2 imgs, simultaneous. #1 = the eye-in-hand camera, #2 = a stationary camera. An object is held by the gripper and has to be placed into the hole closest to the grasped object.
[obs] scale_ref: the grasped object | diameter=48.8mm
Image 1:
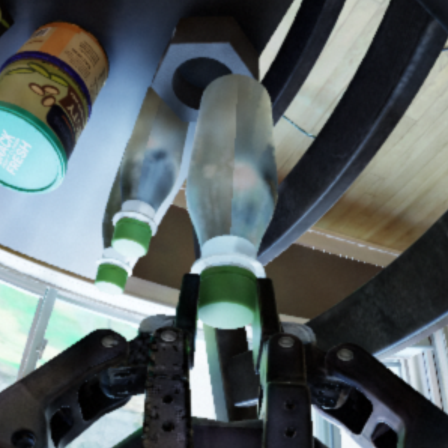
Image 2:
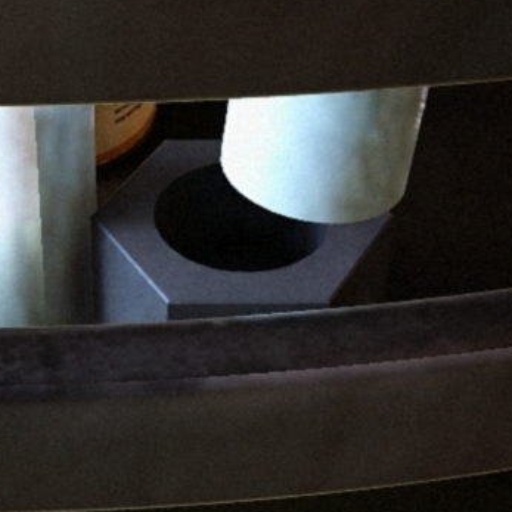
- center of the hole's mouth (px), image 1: x=203, y=85
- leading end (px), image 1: x=235, y=105
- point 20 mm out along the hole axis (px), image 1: x=201, y=100
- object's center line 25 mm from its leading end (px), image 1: x=234, y=125
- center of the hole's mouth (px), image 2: x=242, y=214
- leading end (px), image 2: x=313, y=167
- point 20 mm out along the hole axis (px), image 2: x=245, y=157
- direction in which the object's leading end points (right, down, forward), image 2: [-0.12, 0.81, 0.57]
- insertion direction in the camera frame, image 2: [-0.02, 0.79, 0.61]
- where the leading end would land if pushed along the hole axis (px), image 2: x=306, y=260
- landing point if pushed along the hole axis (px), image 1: x=237, y=80
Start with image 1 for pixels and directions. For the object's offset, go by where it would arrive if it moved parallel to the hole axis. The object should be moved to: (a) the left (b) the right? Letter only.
a
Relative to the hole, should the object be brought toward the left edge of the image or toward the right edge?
It should be brought toward the left edge.
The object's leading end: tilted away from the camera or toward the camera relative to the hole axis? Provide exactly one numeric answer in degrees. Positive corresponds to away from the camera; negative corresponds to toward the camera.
+6.2
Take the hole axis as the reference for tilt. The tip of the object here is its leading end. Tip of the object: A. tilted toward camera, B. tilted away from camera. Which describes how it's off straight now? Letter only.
B
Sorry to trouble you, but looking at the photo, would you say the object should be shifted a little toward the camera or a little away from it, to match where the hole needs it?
away
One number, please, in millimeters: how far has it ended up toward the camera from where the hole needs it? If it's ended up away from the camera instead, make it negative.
+8 mm
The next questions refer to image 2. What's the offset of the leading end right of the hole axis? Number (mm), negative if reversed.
+19
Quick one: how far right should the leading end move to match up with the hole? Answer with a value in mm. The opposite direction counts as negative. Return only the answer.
-19
